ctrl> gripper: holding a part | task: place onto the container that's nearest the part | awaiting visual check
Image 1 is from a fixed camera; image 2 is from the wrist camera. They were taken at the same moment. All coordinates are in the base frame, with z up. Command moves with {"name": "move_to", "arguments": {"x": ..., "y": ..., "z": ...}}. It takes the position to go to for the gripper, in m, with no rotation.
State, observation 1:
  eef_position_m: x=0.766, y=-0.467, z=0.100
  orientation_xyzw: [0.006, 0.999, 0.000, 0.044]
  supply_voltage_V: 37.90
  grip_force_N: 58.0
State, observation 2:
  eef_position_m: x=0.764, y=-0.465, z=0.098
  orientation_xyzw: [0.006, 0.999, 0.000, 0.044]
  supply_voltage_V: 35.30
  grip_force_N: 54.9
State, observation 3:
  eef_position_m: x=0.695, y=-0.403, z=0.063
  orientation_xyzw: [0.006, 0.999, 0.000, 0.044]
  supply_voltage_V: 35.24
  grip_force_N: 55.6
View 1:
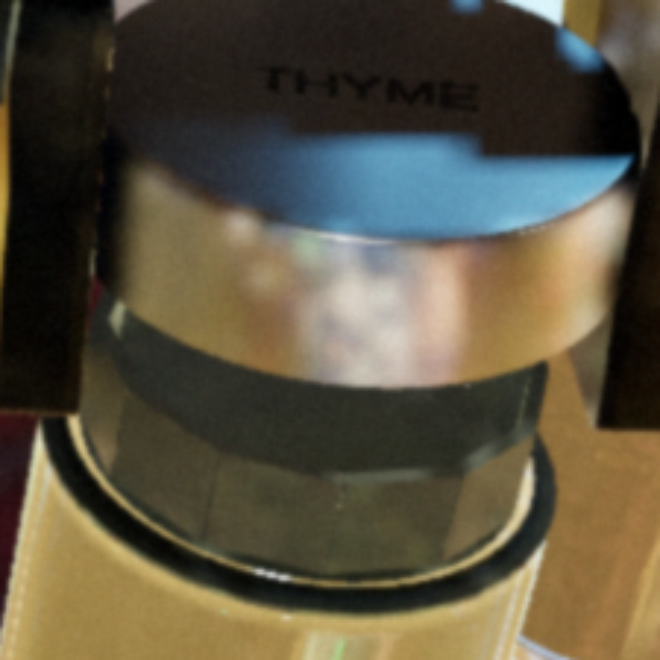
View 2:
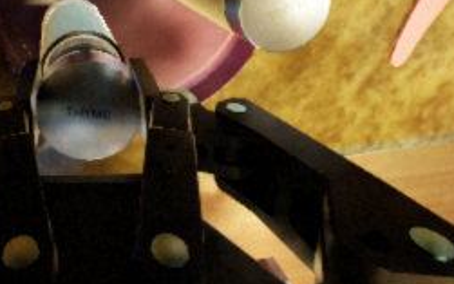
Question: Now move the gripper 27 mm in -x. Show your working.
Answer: Now at x=0.695, y=-0.403, z=0.063
Move by x=-0.027, y=0.000, z=0.000
x: 0.695 - 0.027 = 0.668
y: -0.403 + 0.000 = -0.403
z: 0.063 + 0.000 = 0.063
So: {"name": "move_to", "arguments": {"x": 0.668, "y": -0.403, "z": 0.063}}

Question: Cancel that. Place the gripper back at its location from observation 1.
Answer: {"name": "move_to", "arguments": {"x": 0.766, "y": -0.467, "z": 0.100}}

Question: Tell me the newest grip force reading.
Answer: 55.6 N
